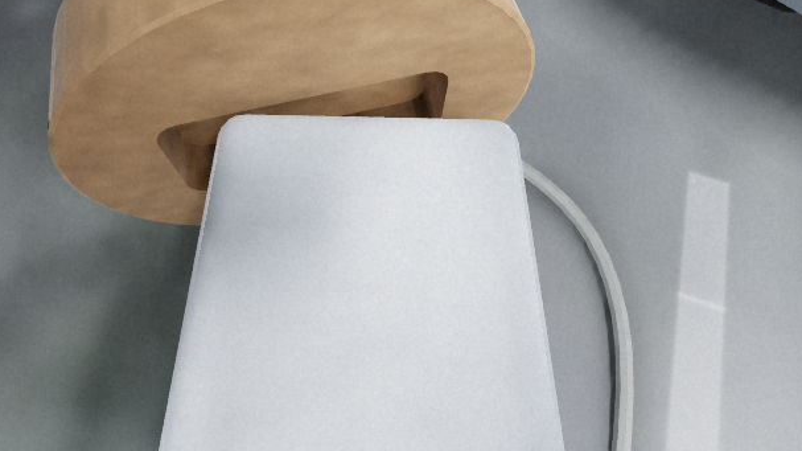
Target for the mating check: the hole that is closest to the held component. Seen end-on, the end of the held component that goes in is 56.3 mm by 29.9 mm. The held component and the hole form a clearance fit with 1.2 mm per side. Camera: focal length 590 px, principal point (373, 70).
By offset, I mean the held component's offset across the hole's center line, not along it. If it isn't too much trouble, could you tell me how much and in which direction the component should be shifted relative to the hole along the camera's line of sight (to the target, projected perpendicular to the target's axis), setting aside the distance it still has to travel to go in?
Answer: 2.6 mm away from the camera
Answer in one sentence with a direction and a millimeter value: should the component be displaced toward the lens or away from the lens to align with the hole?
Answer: It should be displaced 2.6 mm away from the lens.
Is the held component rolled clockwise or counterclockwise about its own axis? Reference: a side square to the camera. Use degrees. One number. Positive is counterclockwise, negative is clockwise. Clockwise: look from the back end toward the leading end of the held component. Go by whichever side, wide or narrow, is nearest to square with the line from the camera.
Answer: 0
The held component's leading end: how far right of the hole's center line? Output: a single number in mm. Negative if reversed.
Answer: 10.8
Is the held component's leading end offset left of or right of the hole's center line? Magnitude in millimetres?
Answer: Right, 10.8 mm
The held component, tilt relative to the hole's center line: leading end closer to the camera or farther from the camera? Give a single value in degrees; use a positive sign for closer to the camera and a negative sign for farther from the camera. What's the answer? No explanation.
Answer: -4
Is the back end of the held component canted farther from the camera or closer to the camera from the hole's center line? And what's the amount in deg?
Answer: Closer, 4°
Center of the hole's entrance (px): (312, 135)
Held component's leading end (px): (368, 145)
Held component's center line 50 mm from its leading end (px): (363, 429)
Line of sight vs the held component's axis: 61°
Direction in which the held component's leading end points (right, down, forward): [0.01, -0.81, 0.59]
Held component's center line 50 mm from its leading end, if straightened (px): (443, 419)
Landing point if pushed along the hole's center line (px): (361, 117)
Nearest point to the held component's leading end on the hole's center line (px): (318, 163)
